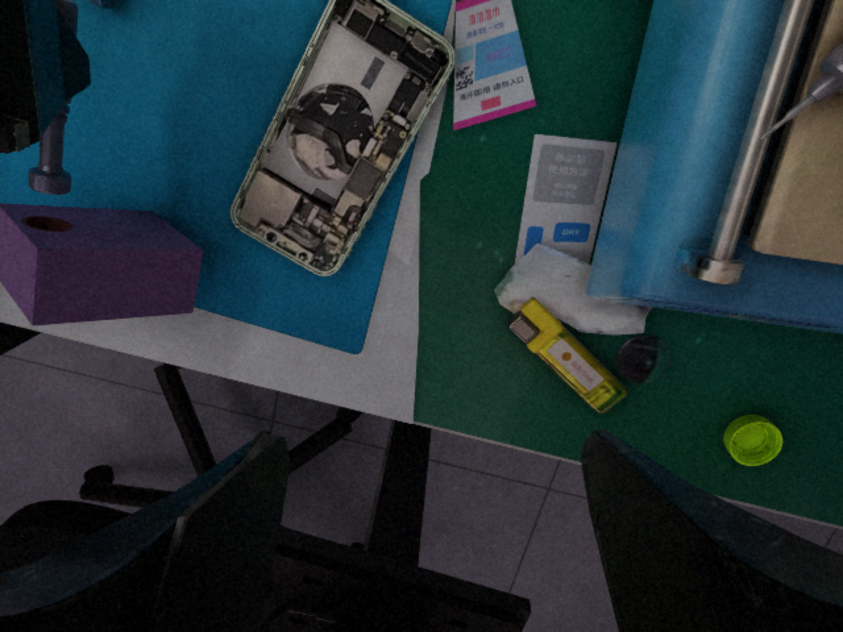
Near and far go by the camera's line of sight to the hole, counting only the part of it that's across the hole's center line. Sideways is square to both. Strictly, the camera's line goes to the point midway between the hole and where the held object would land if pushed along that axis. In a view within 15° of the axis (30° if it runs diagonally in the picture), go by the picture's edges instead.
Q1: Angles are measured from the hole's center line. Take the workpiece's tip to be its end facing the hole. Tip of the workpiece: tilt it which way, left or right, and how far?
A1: 2° to the left
